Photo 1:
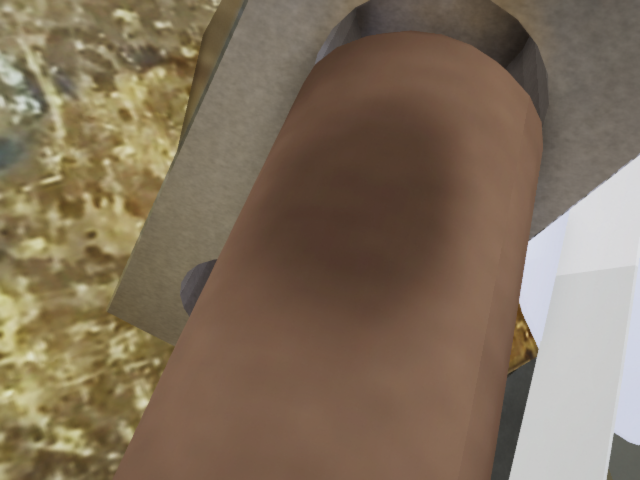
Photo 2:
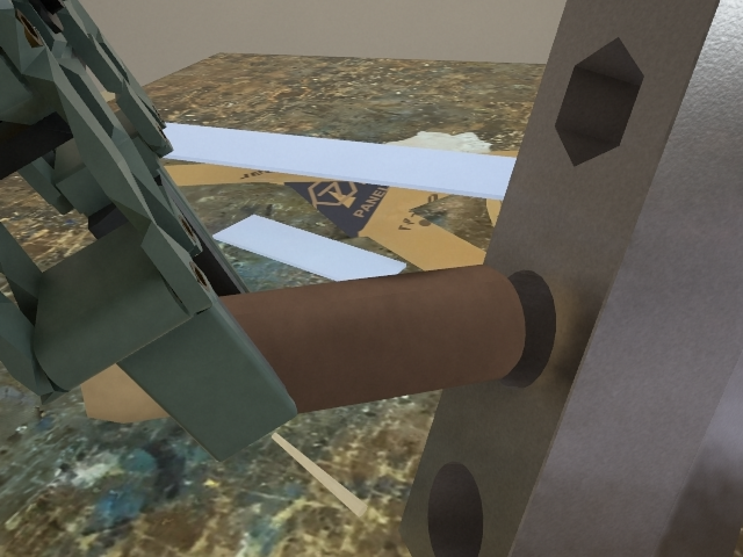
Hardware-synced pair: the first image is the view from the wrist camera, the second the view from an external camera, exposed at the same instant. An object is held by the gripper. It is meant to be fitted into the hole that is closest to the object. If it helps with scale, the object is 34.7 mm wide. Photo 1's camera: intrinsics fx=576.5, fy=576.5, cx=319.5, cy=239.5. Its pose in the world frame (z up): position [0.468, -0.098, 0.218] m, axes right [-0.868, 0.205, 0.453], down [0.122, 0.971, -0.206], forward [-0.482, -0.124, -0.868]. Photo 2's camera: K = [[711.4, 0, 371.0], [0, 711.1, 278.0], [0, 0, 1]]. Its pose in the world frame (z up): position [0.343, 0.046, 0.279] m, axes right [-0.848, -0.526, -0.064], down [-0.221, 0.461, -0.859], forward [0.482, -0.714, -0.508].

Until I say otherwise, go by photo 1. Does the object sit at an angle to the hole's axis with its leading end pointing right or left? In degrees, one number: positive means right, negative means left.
4
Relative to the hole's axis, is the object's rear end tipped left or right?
left
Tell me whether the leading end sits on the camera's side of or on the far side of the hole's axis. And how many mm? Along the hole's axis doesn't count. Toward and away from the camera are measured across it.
2.0 mm to the camera's side
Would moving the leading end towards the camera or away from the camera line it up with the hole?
away
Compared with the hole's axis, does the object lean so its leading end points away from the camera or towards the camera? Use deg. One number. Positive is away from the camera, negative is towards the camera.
-14
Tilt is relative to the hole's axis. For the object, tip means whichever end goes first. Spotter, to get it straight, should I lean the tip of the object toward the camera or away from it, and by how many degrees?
Away from the camera, 14°
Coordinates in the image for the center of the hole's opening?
(423, 105)
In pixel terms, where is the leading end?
(419, 118)
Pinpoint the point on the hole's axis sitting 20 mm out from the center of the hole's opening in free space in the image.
(407, 181)
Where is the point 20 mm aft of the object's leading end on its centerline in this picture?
(385, 226)
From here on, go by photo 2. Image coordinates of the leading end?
(498, 320)
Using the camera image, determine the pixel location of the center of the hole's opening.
(518, 329)
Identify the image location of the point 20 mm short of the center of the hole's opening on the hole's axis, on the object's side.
(461, 321)
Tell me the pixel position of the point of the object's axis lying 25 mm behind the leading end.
(424, 331)
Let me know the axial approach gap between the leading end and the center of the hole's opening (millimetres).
7.1
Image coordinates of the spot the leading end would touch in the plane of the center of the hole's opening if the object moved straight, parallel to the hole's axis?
(518, 322)
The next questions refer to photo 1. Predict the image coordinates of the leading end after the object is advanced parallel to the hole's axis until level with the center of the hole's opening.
(424, 94)
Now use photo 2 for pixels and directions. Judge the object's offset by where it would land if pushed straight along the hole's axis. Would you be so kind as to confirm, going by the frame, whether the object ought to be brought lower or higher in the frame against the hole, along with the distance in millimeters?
Lower, 2.0 mm
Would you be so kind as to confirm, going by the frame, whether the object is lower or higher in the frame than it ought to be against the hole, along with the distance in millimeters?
Higher, 2.0 mm
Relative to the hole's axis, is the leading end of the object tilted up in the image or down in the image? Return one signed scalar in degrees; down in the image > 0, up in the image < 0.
-14
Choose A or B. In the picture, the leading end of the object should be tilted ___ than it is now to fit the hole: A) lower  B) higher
A
